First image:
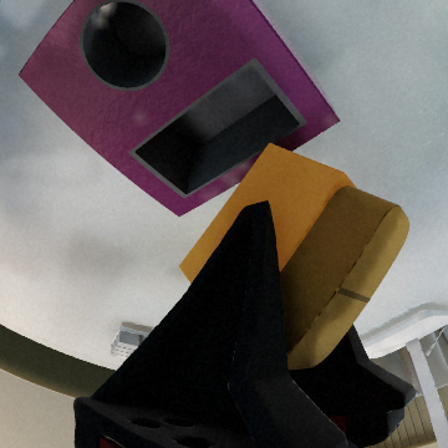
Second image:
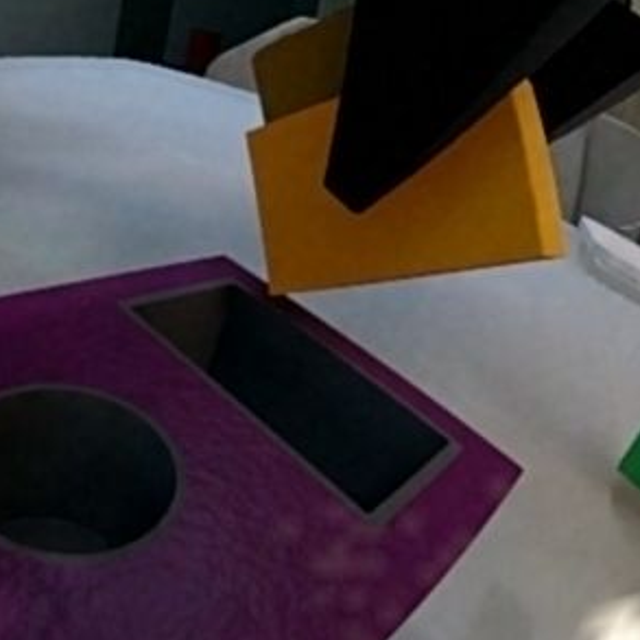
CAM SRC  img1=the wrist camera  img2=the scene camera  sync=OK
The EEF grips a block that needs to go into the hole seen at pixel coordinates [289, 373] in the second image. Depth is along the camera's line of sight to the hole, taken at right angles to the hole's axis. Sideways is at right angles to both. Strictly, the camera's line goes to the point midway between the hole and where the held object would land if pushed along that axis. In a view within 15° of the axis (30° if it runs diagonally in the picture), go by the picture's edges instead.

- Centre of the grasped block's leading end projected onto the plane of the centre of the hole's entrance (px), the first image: (245, 186)
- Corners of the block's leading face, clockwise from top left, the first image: (269, 141), (306, 177), (228, 286), (177, 266)
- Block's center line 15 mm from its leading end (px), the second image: (410, 206)
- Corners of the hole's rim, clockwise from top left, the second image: (128, 307), (234, 283), (451, 441), (368, 515)

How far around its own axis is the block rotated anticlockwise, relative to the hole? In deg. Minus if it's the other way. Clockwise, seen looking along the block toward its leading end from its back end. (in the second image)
1
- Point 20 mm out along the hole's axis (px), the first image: (210, 172)
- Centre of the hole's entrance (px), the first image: (213, 139)
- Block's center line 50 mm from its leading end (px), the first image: (338, 285)
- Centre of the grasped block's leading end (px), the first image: (247, 220)

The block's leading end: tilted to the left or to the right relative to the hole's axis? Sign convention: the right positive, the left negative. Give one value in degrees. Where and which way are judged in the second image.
30

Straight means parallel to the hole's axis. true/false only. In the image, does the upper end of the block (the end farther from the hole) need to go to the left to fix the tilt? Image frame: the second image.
false
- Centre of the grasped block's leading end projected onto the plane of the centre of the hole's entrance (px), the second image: (386, 355)

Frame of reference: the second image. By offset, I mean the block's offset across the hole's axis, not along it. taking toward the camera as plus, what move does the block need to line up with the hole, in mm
+24.7 mm

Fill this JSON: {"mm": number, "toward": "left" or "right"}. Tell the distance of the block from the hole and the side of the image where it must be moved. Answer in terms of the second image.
{"mm": 17.6, "toward": "left"}

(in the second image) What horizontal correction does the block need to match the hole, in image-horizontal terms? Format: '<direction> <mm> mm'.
left 17.6 mm
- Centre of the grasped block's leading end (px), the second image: (420, 276)

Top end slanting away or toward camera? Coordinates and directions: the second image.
away

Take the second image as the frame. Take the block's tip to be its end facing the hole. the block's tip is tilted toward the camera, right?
yes
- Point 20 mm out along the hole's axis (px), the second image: (323, 284)
